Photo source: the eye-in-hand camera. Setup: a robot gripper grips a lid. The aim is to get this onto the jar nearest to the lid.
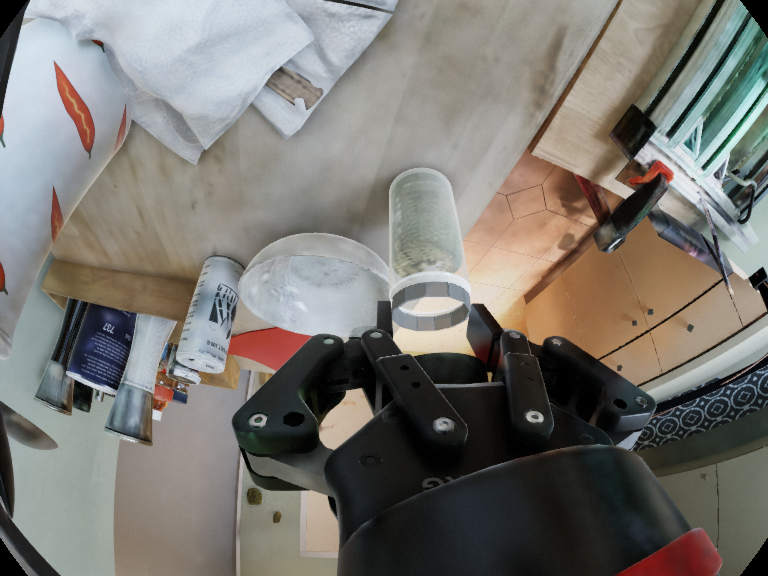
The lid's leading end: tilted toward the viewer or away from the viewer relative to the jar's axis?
away
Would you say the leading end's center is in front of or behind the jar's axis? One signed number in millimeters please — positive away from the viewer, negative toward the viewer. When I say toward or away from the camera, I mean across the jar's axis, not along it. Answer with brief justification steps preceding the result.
Leading end at [435, 375], jar at [431, 315]
Gap along the axis ≈ 36.3 mm
Pushed straight on, it lands at [430, 310]
Its miss has a component of 5.3 px toward the viewer
Scale that way ≈ 0.84 px/mm
Offset = 5.3 / 0.84 = 6.3 mm
Answer: -6.3
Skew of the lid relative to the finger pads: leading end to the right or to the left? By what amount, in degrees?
Can't tell exactly from this view: somewhere between 23 degrees left and 7 degrees right. A closer look or another angle would help.
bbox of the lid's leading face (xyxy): [383, 351, 486, 393]
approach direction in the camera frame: [0.00, -0.85, 0.53]
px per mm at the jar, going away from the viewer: 0.8
